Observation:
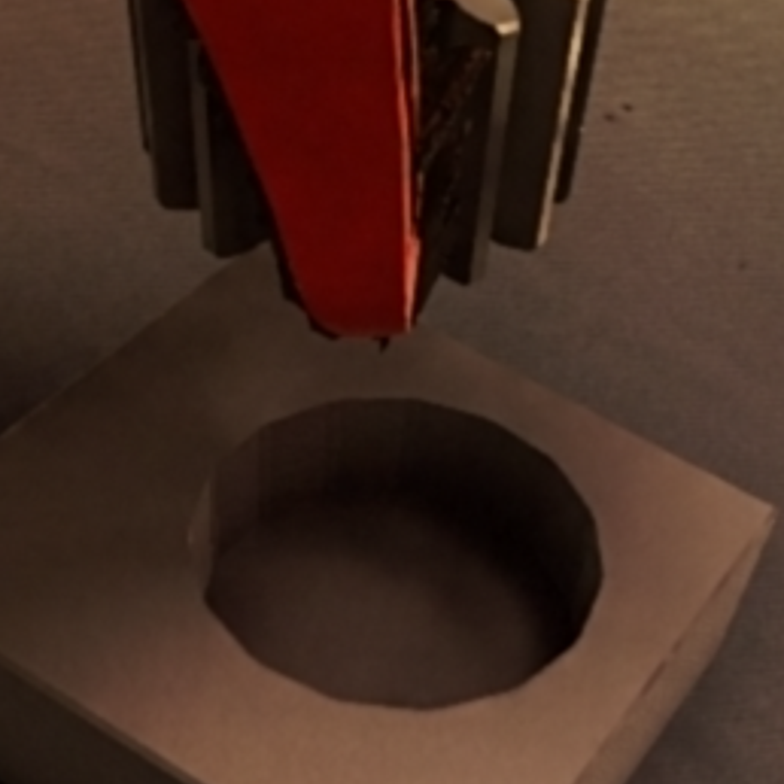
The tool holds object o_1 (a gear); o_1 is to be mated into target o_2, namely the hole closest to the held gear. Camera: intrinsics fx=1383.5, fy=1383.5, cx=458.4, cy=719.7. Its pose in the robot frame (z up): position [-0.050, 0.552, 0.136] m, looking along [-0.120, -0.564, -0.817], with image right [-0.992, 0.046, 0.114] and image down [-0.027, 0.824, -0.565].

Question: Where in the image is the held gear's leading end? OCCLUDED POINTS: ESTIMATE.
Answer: (360, 158)
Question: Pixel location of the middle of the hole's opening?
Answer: (399, 540)
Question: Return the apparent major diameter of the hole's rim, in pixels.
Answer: 414 px
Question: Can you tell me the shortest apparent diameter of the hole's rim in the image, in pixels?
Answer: 308 px
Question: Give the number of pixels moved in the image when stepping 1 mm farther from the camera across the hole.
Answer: 7.1
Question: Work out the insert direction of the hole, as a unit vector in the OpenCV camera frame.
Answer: [-0.11, 0.57, 0.82]
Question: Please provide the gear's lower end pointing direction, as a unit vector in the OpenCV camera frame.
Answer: [-0.10, 0.54, 0.83]
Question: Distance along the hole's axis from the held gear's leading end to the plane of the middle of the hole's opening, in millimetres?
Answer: 27 mm
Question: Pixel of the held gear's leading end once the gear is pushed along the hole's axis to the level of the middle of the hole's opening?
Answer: (347, 368)
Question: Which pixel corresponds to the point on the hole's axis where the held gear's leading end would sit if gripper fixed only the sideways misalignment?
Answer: (423, 337)
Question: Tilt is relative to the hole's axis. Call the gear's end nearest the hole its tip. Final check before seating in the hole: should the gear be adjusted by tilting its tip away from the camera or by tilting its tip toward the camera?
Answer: It should be adjusted by tilting its tip 2° toward the camera.
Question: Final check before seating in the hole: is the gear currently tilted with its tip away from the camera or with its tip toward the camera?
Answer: It is tilted with its tip 2° away from the camera.
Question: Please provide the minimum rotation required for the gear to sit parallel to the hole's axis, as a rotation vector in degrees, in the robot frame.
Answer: [2, -1, 0]
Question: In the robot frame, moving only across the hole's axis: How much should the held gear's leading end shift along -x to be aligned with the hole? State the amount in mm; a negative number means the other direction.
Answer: 6
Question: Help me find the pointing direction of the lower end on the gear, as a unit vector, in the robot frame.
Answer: [-0.02, -0.03, -1.00]
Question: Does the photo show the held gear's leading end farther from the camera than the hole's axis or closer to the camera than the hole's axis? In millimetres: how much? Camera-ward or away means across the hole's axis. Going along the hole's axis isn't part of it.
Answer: farther, 26 mm
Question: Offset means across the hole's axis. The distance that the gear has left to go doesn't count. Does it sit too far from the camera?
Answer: Yes.
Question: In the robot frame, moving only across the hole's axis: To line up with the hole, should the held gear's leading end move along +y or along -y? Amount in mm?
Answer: +y, 26 mm
